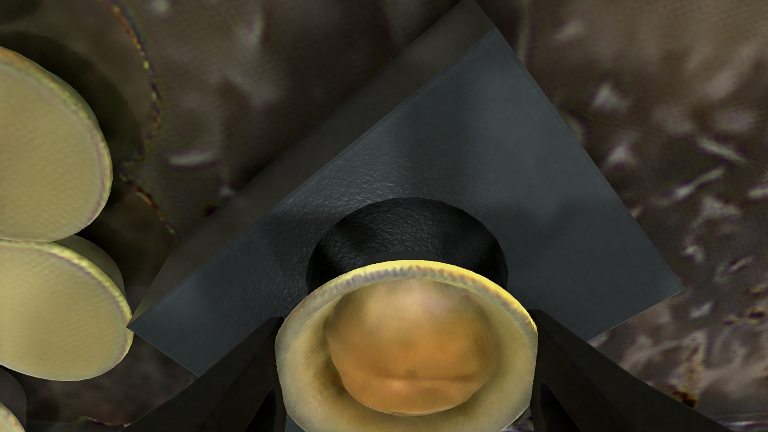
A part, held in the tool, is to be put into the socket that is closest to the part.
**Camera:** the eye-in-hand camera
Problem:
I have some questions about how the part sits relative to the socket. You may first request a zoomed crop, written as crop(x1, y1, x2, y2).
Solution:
crop(240, 90, 560, 410)
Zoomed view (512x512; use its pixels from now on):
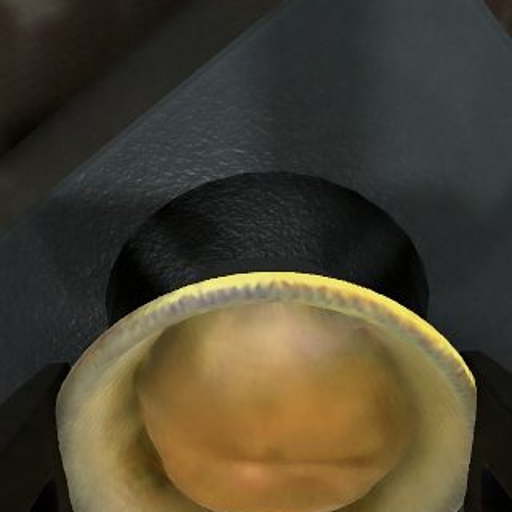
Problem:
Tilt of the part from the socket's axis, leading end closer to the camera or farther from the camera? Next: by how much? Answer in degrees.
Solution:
1° farther
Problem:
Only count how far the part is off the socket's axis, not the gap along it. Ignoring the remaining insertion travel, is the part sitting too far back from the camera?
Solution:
Yes.
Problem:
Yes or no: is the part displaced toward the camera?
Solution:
No
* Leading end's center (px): [262, 347]
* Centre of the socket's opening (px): [266, 312]
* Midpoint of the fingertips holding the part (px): [263, 392]
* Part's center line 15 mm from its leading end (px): [265, 420]
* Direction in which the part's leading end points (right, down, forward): [0.01, -0.50, 0.87]
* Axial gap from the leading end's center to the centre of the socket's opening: 2.3 mm
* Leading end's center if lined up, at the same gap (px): [267, 322]
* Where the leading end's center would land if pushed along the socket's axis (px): [262, 337]
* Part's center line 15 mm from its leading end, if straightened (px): [266, 422]
